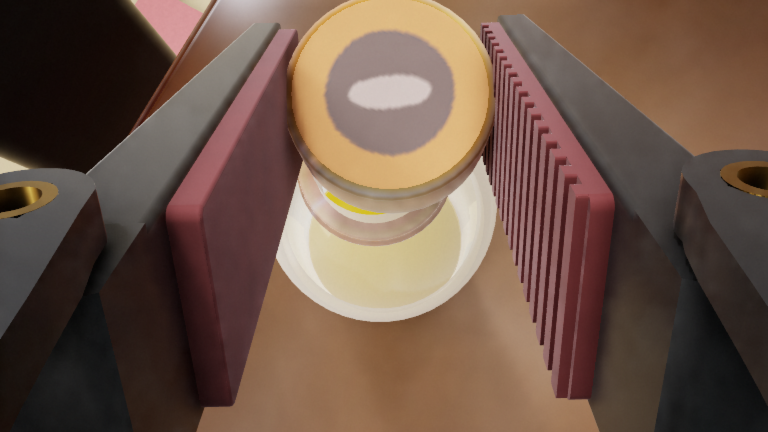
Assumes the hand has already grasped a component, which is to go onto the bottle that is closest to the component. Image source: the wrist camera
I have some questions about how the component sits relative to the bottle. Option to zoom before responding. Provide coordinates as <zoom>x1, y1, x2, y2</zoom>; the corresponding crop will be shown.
<zoom>160, 0, 570, 410</zoom>
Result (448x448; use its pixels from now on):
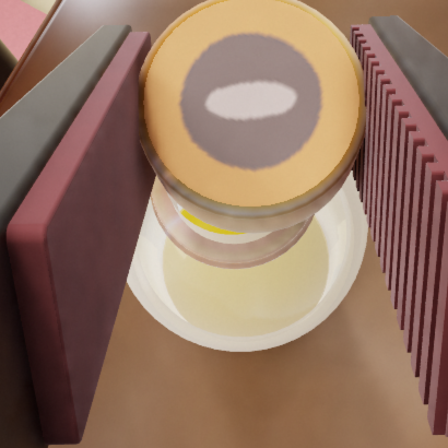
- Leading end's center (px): (252, 127)
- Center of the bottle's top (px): (234, 178)
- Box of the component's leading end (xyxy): [147, 26, 359, 233]
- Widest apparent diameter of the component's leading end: 214 px
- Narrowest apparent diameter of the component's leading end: 206 px
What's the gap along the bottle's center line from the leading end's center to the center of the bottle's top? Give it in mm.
Can't tell exactly when looking along the axis: about 29 to 46 mm. A side view would help.
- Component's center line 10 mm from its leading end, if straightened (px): (252, 107)
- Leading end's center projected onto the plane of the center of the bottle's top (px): (253, 179)
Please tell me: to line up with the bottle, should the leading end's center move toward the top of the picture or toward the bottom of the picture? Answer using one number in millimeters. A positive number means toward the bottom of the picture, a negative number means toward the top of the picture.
-0.2
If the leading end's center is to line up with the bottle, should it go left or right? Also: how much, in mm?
Left, 3.8 mm
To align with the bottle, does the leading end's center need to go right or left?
Left
